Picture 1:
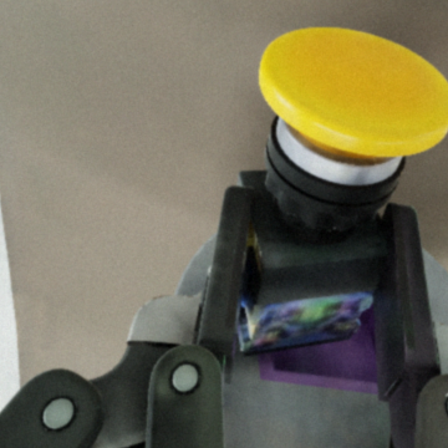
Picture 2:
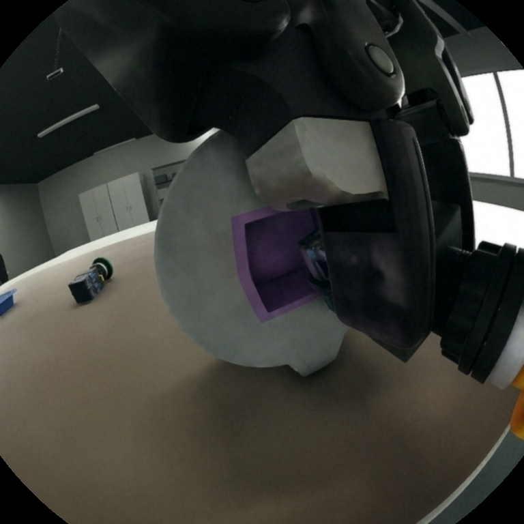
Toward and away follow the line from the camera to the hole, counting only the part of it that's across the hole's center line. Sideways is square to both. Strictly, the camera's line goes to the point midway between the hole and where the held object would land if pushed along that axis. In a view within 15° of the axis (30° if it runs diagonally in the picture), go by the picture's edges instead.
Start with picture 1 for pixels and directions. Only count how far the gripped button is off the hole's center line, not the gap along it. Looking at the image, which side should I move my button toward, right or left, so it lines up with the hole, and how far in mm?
Right, 15 mm
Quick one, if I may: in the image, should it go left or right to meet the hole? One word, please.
right
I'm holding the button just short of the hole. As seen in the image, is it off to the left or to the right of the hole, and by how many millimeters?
To the left, 15 mm
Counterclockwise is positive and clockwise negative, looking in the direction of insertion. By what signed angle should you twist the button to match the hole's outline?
-17°
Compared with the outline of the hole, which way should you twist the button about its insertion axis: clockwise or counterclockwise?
Twist it clockwise.
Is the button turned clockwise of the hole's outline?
No.
